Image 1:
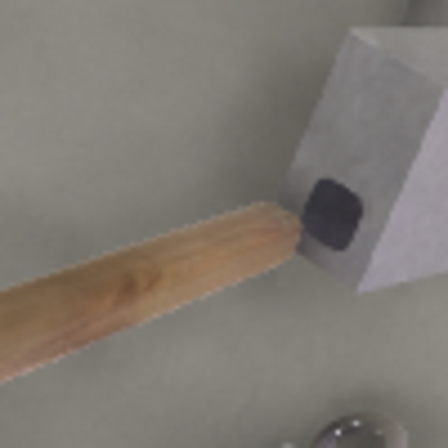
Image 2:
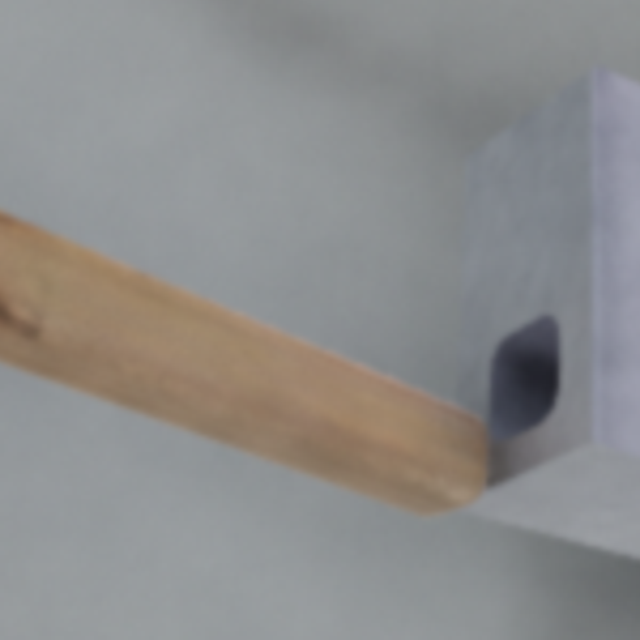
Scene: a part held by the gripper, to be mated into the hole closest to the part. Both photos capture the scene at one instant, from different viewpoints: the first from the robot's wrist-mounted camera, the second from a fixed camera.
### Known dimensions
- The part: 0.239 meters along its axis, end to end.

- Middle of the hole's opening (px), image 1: (332, 214)
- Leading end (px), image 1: (278, 230)
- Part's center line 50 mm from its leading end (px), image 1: (72, 308)
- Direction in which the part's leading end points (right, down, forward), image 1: [0.27, -0.06, 0.96]
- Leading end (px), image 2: (462, 471)
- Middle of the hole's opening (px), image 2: (523, 378)
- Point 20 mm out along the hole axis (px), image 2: (288, 302)
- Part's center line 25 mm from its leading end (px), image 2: (189, 362)
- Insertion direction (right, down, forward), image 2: [0.80, 0.31, 0.51]
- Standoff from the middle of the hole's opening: 1 mm
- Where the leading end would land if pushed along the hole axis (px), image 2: (474, 474)
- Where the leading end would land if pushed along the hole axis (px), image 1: (282, 229)

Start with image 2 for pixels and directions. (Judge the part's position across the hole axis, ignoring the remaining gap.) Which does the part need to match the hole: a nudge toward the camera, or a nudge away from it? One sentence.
It needs a nudge toward the camera.

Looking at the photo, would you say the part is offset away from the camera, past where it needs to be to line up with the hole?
Yes

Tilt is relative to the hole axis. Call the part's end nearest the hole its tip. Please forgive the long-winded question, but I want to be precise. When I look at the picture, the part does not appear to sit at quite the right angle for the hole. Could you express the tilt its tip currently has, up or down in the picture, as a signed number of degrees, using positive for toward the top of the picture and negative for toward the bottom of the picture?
-4.8°

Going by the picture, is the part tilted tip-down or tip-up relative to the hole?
tip-down

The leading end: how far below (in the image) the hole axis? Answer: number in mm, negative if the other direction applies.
+8

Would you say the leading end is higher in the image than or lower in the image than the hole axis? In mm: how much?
Lower, 8 mm

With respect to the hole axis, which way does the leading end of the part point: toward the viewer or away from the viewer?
Away

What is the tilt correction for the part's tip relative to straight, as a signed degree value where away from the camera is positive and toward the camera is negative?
-7.9°

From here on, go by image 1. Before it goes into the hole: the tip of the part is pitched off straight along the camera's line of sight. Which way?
Away from the lens
